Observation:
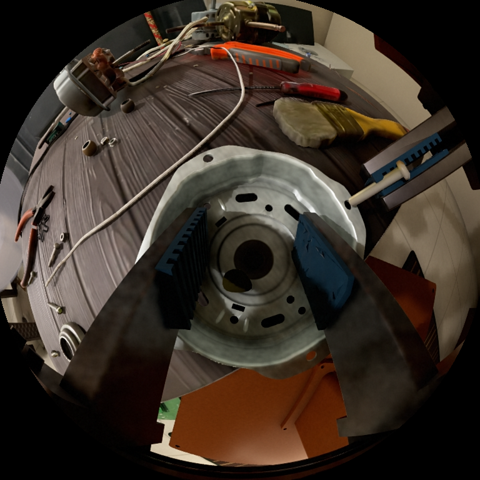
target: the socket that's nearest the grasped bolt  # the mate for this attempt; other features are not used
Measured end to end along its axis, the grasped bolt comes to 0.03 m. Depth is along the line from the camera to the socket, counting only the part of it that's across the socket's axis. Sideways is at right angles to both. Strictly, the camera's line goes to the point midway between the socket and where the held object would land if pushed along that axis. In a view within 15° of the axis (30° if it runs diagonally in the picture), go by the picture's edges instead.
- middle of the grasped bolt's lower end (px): [350, 202]
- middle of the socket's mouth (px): [348, 204]
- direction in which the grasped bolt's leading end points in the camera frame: [-0.33, 0.30, 0.90]
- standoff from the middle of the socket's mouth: 2 mm
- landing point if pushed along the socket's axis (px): [348, 204]
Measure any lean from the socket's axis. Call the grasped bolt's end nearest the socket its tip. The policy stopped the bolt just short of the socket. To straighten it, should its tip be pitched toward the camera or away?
Its tip should be pitched away from the camera.
